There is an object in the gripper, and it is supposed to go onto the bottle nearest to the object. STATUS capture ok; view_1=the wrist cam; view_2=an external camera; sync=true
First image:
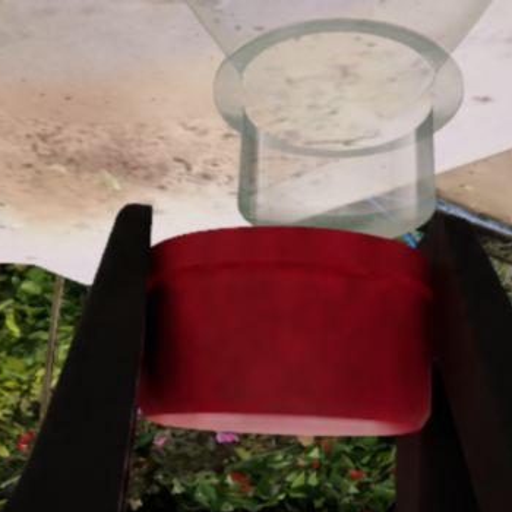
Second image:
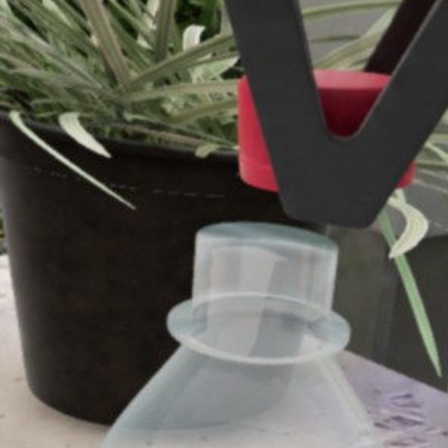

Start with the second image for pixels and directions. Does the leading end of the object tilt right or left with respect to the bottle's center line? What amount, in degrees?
Right, 6.7°

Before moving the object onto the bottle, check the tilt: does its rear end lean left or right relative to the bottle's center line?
Left

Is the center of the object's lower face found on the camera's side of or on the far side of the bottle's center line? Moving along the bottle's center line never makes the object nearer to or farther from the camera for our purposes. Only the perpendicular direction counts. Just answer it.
Far side

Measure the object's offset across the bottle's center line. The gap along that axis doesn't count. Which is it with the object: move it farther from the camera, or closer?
Move it closer to the camera, 7.1 mm.

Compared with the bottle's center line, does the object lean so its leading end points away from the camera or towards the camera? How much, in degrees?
Away, 1.0°
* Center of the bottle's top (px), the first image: x=335, y=208
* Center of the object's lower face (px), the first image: x=286, y=265
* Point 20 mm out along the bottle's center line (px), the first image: x=333, y=361
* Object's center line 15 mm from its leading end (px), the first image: x=282, y=399
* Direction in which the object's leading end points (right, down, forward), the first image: [0.04, -0.97, 0.24]
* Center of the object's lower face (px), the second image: x=328, y=176
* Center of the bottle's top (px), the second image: x=269, y=240
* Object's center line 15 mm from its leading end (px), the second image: x=328, y=94
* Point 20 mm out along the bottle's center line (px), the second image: x=279, y=130
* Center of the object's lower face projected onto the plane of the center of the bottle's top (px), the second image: x=322, y=236
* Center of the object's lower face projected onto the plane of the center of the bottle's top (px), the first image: x=289, y=171

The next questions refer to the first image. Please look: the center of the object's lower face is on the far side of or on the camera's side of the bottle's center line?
Camera's side
